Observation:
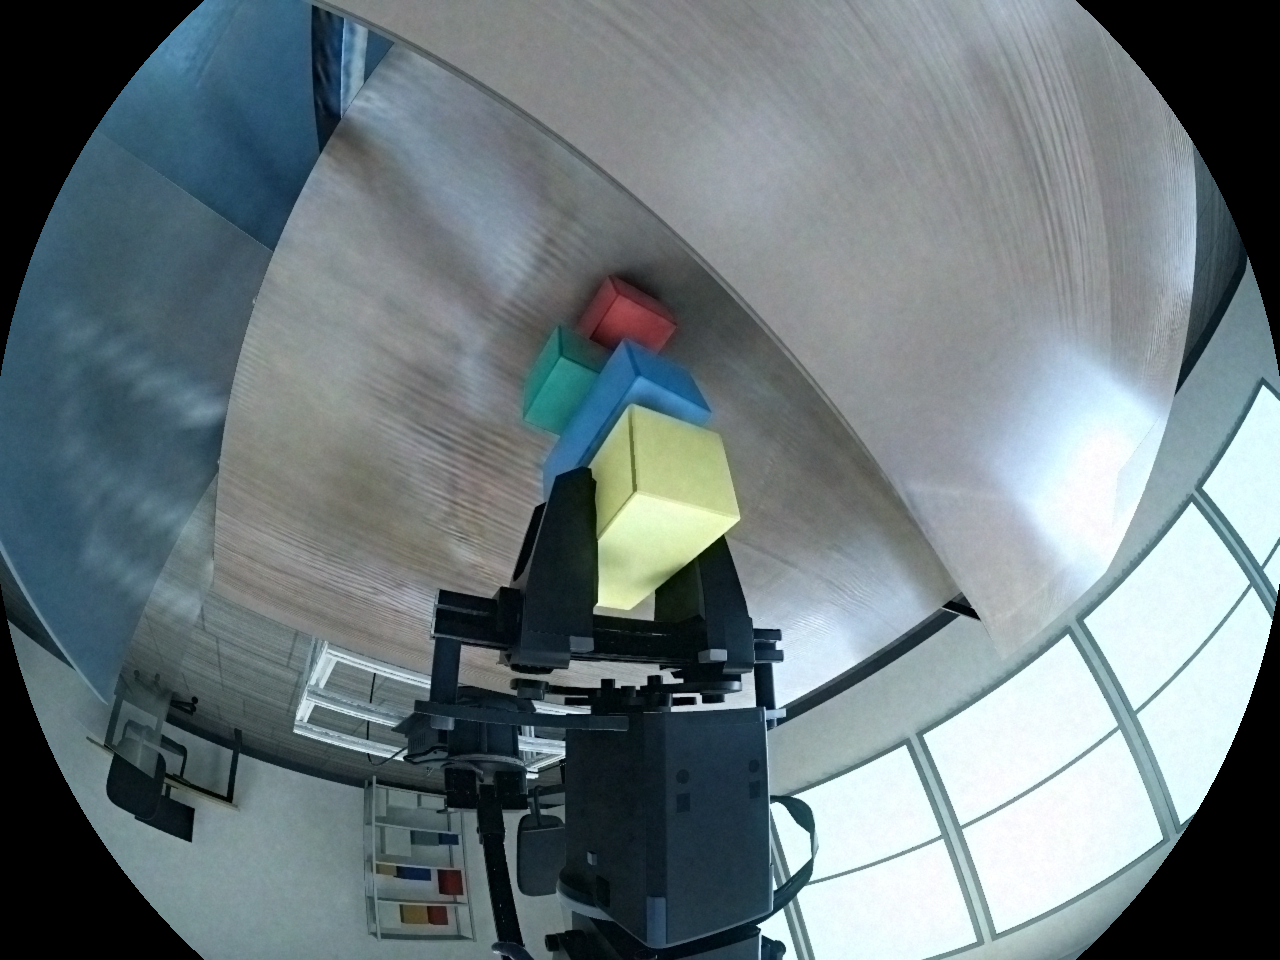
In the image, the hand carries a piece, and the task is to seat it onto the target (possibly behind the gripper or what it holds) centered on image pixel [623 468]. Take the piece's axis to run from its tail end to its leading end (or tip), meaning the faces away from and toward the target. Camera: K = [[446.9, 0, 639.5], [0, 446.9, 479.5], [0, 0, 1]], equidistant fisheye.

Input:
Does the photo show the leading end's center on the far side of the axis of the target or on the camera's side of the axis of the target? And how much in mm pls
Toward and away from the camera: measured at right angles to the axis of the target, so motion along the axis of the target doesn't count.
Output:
0.3 mm to the camera's side
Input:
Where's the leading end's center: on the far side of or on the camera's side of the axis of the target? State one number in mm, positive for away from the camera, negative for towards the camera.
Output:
-0.3
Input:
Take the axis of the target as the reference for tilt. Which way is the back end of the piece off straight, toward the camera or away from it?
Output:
Away from the camera, by 9°.
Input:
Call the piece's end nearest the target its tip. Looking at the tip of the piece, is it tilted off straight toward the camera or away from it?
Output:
Toward
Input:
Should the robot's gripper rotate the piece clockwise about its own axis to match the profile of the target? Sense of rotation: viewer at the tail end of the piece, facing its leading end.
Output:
Yes
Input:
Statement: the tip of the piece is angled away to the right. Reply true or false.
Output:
true
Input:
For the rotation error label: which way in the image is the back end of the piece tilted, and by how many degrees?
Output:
Left, 9°
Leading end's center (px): (626, 483)
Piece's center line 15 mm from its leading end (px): (628, 525)
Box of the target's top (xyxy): [541, 373, 715, 538]
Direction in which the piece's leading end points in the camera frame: [-0.06, -0.79, 0.62]
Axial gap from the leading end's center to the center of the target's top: 7.7 mm
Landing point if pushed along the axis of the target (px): (622, 467)
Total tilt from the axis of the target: 12°
